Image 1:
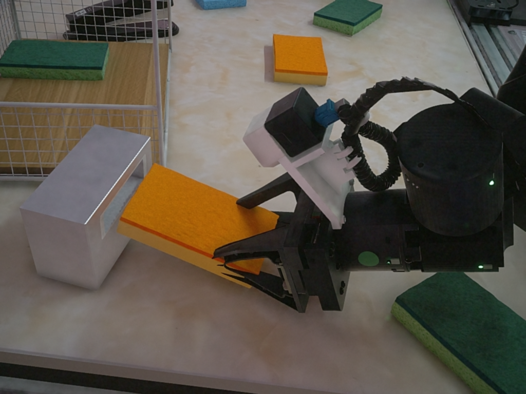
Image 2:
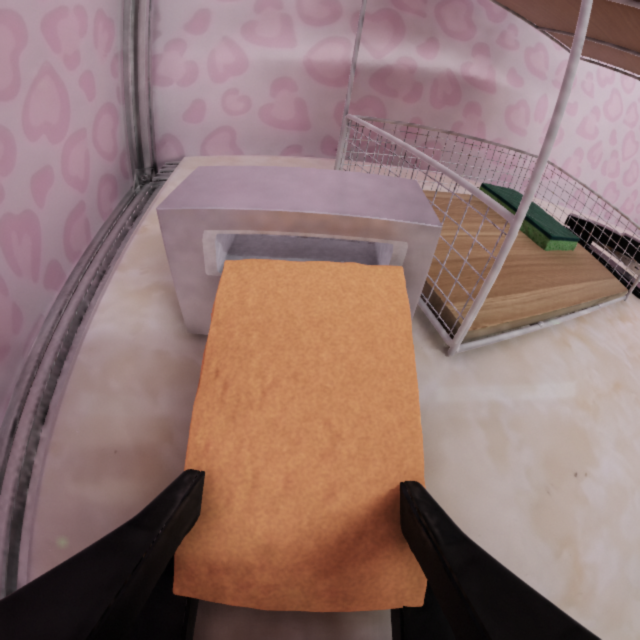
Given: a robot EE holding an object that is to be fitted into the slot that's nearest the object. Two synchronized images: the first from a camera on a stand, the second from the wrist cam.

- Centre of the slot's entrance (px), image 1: (124, 194)
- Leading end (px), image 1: (135, 195)
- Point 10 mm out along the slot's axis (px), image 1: (136, 197)
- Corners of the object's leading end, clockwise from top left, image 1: (153, 162), (150, 177), (115, 232), (118, 216)
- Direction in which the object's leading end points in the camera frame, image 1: [-0.92, -0.39, -0.03]
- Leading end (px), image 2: (310, 274)
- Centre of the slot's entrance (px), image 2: (300, 257)
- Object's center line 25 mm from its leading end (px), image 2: (307, 331)
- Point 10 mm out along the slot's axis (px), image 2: (298, 272)
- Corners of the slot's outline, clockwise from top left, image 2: (212, 231), (394, 244), (384, 285), (218, 272)
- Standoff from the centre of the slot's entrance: 6.6 mm
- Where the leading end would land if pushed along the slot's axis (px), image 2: (311, 264)
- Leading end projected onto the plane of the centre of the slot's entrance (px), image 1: (127, 194)
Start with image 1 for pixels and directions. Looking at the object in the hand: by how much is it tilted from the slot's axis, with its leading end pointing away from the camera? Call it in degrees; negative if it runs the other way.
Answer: -11.4
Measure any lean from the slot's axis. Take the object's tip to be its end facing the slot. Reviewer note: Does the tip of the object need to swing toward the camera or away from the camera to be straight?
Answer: The tip needs to swing 11.4° away from the camera.
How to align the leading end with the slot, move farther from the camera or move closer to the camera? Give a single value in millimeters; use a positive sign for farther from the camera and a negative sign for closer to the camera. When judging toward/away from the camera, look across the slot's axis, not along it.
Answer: -5.2
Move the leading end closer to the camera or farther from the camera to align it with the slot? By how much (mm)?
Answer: 5.2 mm closer
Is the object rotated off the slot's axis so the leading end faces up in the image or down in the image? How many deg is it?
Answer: 9.4 degrees up
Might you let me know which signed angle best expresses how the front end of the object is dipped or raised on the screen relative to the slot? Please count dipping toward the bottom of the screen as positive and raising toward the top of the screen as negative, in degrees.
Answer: -9.4°
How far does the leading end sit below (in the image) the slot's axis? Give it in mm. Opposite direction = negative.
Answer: -1.0
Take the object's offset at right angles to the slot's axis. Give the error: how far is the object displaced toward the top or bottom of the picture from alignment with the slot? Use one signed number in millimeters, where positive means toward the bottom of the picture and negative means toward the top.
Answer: -1.0 mm
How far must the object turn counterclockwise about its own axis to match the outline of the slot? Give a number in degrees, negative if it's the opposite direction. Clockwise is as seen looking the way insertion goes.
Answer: -1.0
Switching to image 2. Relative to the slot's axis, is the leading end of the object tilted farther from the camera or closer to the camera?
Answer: Closer
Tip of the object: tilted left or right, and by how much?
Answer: Left by 2.3°
